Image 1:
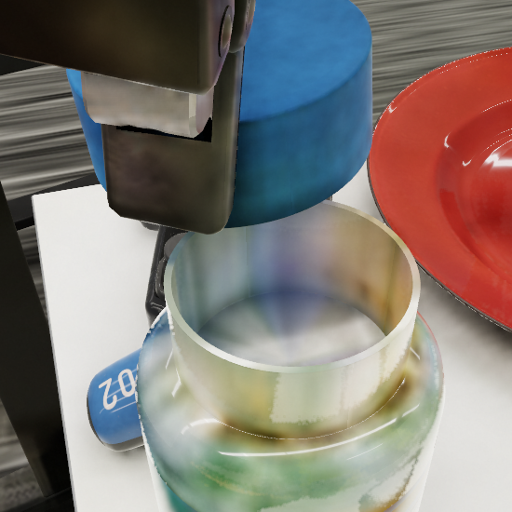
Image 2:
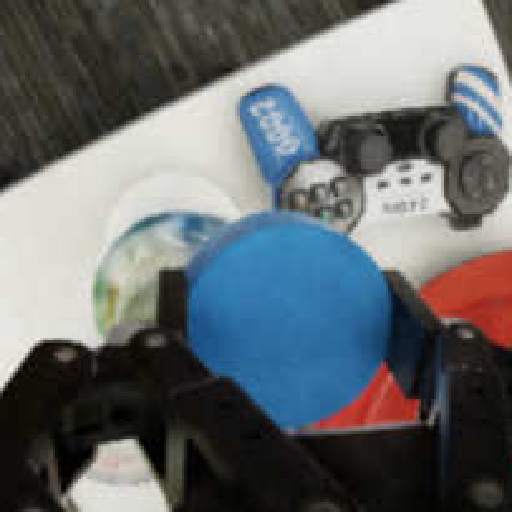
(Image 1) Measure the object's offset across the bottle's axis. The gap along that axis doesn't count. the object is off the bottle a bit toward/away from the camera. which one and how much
away, 27.4 mm

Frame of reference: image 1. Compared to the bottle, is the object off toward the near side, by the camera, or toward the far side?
Toward the far side, 27.4 mm.

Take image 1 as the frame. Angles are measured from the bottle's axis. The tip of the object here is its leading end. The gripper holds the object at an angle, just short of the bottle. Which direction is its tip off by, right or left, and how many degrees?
Right, 5 degrees

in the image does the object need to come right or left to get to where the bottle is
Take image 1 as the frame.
right

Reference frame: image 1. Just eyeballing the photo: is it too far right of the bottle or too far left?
It's too far left.

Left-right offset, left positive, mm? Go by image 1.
11.8 mm
